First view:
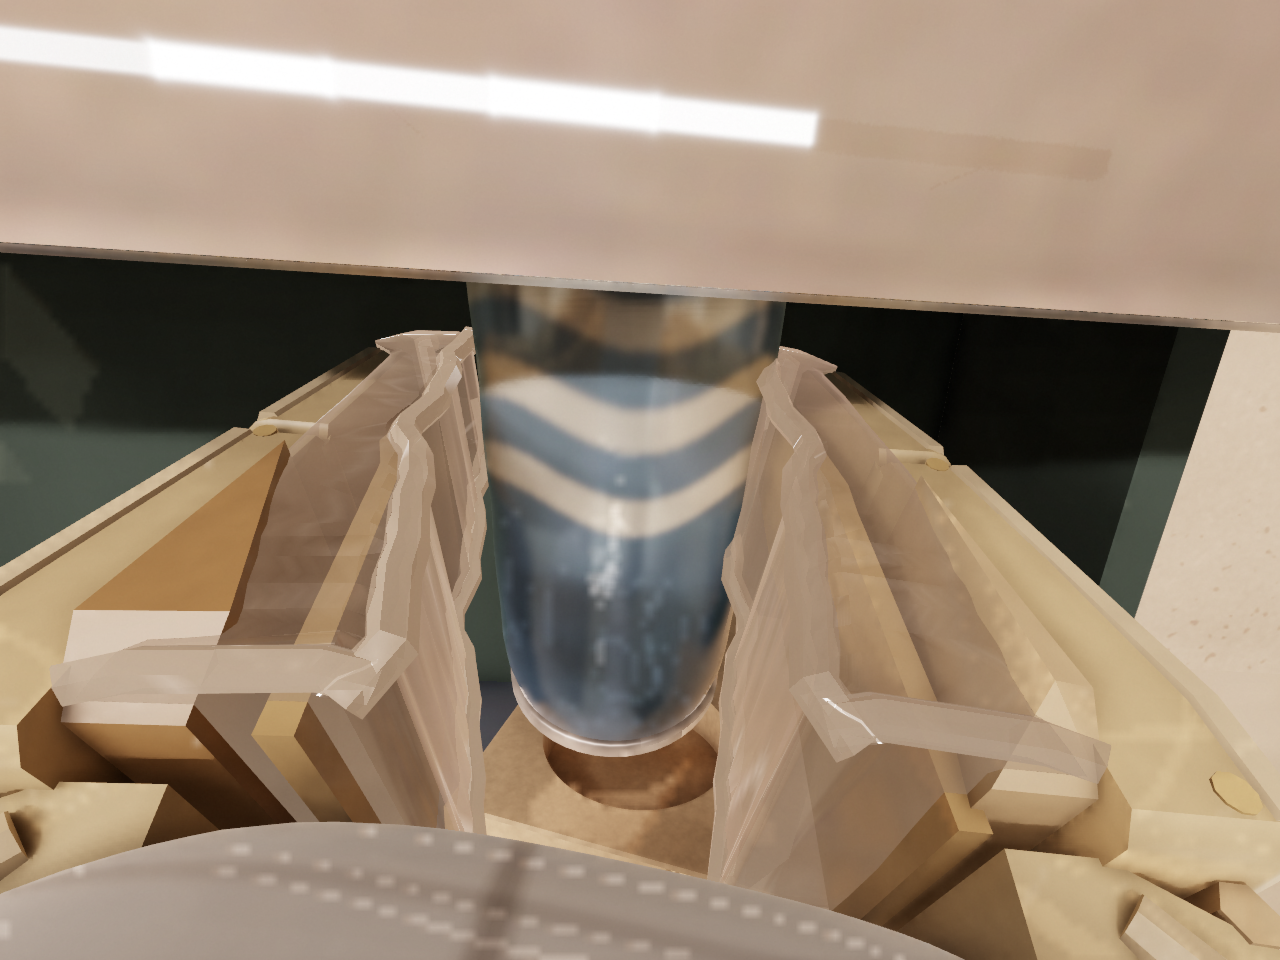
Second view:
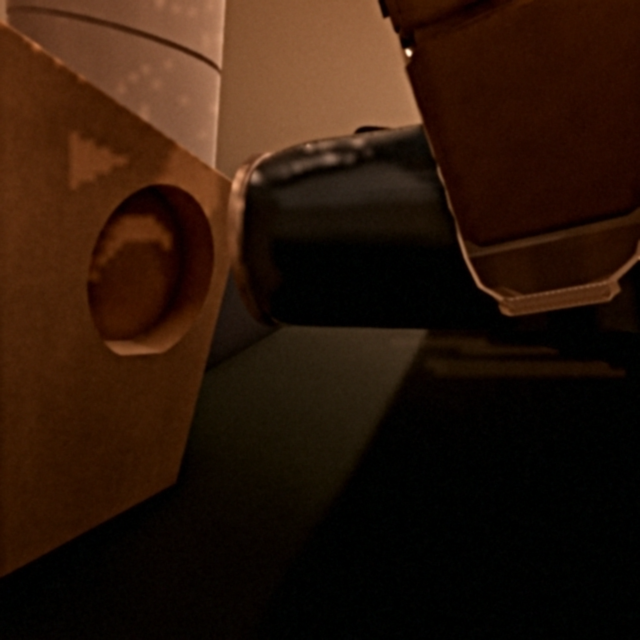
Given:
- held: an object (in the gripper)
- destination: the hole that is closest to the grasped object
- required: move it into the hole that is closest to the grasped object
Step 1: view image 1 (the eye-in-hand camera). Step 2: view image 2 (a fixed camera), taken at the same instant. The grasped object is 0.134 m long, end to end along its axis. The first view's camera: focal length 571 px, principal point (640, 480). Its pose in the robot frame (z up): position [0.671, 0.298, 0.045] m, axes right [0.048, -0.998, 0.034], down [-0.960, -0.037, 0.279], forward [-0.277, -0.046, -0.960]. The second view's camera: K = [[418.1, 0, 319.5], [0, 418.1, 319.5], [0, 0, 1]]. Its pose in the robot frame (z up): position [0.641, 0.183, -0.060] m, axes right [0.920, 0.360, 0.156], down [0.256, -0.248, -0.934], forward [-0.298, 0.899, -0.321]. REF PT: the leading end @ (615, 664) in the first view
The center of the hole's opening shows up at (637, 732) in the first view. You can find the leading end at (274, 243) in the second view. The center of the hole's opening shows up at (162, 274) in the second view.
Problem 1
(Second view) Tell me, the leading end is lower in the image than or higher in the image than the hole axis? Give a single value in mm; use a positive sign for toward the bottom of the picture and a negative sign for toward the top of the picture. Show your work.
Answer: Leading end at (274, 243), hole at (162, 274)
Gap along the axis ≈ 34.1 mm
Pushed straight in, it lands at (180, 222)
Its miss has a component of 55.2 px toward the top of the picture
Scale that way ≈ 3.13 px/mm
Offset = 55.2 / 3.13 = 17.6 mm
Final answer: -17.6
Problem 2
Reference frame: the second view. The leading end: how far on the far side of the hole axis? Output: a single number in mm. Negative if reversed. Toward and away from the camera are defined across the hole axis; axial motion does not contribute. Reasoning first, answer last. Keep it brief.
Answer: The second view: leading end at (274, 243), hole at (162, 274)
The first view: leading end at (615, 664), hole at (637, 732)
Let g be the gap along the axis, d the offset away from the second view's camera, and s the offset downward in the second view
s ≈ -17.6 mm
In the second view it looks 27.8 mm out along the axis: 0.78 g + 0.62 d + 0.05 s = 27.8
In the first view it looks -6.6 mm across the axis (right is positive): -0.98 d + 0.19 s = -6.6
Solving: g = 34.1 mm, d = 3.3 mm
Final answer: 3.3
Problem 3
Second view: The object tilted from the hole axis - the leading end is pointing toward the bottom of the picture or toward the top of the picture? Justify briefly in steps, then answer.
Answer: Leading end at (274, 243)
50 mm back along its center line: (449, 233)
If it were straight, that would be at (443, 281)
The difference has a component of 47.8 px toward the top of the picture
At about 3.91 px/mm, that's 47.8 / 3.91 = 12.2 mm
Its tail end leans asin(12.2 / 50) = 14° that way, so its leading end points toward the bottom of the picture
Final answer: Down
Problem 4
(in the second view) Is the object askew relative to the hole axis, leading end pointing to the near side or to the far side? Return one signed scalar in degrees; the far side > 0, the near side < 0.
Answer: 3
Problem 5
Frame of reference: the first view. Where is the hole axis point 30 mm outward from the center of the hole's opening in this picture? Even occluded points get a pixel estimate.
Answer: (642, 643)
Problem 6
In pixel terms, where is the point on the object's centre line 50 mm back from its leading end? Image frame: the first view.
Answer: (620, 497)
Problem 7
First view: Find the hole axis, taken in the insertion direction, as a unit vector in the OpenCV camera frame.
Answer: [-0.05, 0.96, 0.28]
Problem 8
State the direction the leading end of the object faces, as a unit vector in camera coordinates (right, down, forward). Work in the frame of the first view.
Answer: [-0.04, 0.86, 0.51]
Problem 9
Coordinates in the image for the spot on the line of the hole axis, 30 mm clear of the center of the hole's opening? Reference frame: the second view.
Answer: (243, 297)
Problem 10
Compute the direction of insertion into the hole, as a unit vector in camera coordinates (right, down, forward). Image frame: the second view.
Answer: [-0.92, -0.26, 0.30]
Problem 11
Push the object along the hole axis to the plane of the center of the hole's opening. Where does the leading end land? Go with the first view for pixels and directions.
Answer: (610, 774)
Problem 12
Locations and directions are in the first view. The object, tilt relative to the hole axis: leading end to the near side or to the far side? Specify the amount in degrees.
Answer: Far side, 14°
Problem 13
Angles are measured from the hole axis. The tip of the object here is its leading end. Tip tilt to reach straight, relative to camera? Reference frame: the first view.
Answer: 14° toward the camera.
